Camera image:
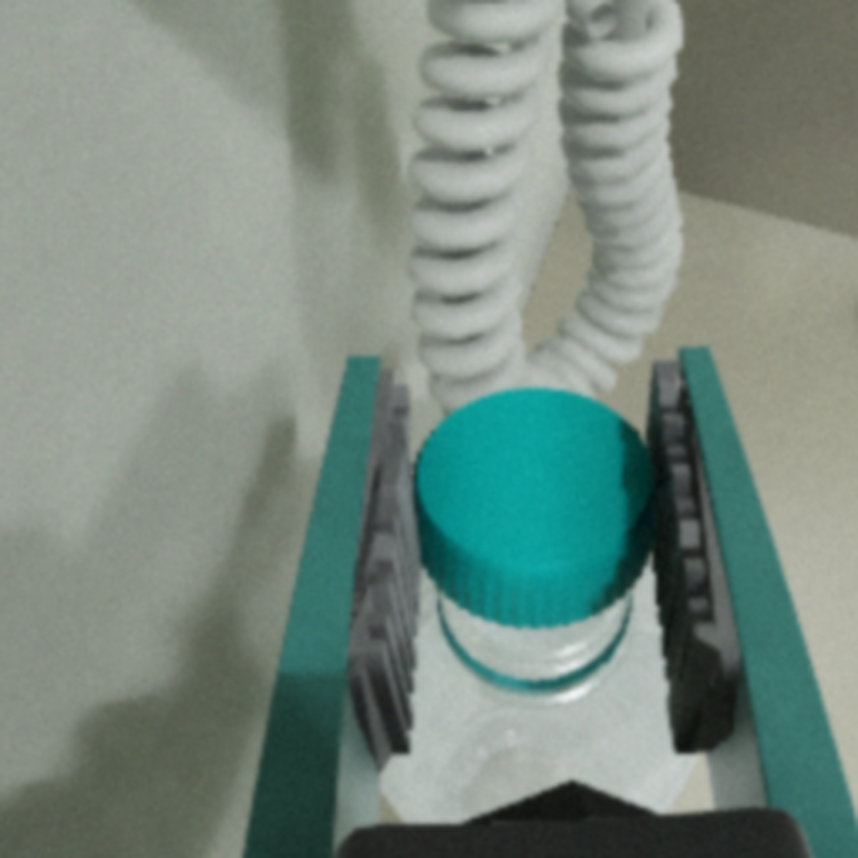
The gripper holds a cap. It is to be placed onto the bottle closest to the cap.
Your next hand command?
Swing the cap's top 14° toward the camera, pivoting on its leading end. Move the cap 1.8 mm toward the camera. Then push it straight on.

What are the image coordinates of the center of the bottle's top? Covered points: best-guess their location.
[535, 568]

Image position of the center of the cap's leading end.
[534, 528]

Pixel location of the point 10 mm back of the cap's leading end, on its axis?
[534, 479]

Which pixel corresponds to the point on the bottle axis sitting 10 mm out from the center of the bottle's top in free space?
[536, 541]

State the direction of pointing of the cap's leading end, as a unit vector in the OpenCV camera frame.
[-0.01, 0.72, 0.70]

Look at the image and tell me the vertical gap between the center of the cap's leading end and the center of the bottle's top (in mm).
10.2 mm

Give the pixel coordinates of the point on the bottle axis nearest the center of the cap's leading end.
[536, 540]

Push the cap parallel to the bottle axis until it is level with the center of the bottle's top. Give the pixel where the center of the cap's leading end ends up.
[534, 556]
